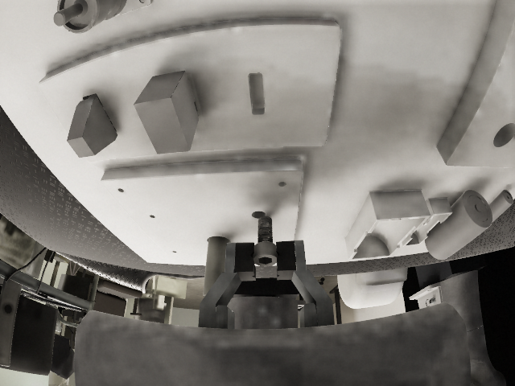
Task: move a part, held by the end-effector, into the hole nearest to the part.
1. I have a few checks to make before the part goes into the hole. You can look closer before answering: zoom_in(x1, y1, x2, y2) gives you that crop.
zoom_in(210, 200, 310, 300)
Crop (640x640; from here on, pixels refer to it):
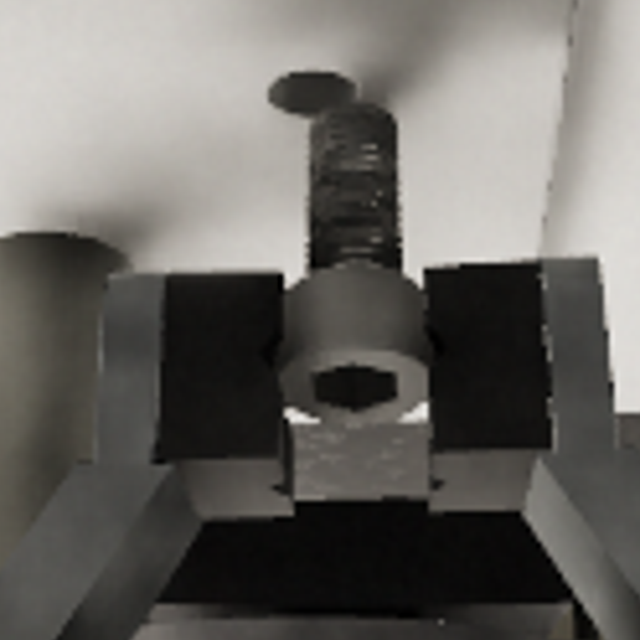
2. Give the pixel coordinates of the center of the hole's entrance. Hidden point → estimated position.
(313, 95)
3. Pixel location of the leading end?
(352, 127)
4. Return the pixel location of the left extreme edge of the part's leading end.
(307, 127)
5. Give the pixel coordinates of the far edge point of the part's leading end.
(352, 156)
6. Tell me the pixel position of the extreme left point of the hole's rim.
(267, 95)
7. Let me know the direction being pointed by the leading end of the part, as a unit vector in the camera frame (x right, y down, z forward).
[0.01, -0.67, 0.74]
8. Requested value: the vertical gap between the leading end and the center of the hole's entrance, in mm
2.4
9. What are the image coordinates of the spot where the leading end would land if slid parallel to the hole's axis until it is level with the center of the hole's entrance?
(352, 104)
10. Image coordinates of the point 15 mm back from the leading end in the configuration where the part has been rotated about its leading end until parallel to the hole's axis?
(353, 276)
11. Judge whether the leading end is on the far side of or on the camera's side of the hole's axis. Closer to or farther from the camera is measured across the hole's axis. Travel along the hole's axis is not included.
Far side
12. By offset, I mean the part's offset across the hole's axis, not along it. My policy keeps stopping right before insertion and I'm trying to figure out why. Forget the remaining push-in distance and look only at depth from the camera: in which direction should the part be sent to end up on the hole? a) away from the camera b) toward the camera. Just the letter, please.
b
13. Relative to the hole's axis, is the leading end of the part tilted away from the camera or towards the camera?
Away
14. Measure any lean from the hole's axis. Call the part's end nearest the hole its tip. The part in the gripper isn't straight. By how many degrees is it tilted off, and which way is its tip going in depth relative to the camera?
12°, tip away from the camera
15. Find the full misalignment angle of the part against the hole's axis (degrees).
12
